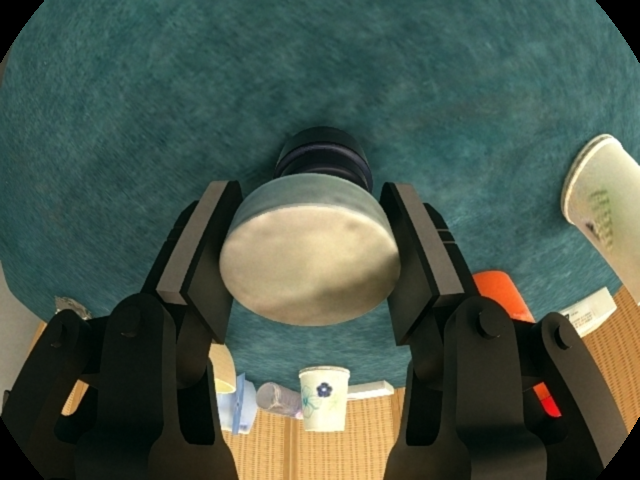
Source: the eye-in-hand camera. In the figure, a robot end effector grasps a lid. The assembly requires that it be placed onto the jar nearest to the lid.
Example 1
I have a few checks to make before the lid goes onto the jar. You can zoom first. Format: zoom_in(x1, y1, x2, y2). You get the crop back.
zoom_in(190, 80, 480, 370)
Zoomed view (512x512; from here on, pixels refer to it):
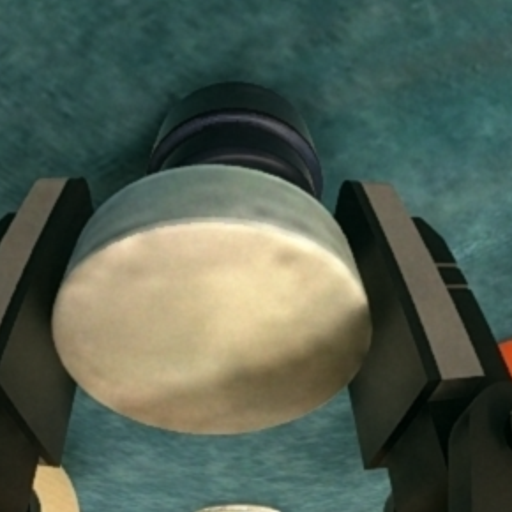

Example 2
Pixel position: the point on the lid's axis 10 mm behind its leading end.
(211,343)

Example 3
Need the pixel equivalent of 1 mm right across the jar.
5.0

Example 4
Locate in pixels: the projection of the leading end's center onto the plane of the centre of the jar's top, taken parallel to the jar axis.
(218,189)

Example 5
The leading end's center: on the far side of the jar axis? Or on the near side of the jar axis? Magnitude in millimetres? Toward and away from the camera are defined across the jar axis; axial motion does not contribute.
8.8 mm to the near side

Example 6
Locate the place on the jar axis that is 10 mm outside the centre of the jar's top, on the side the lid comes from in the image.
(233,260)

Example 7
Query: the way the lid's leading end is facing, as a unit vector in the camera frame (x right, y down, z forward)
[-0.02, -0.67, 0.74]

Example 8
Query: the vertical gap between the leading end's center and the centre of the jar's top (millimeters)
26.4

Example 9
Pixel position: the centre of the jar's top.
(233,226)

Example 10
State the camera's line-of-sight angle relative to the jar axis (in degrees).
37

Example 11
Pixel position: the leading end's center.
(212,289)

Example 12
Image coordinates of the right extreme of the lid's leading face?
(349,291)

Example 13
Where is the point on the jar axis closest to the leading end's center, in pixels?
(233,329)

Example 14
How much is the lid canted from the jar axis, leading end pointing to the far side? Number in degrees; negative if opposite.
3
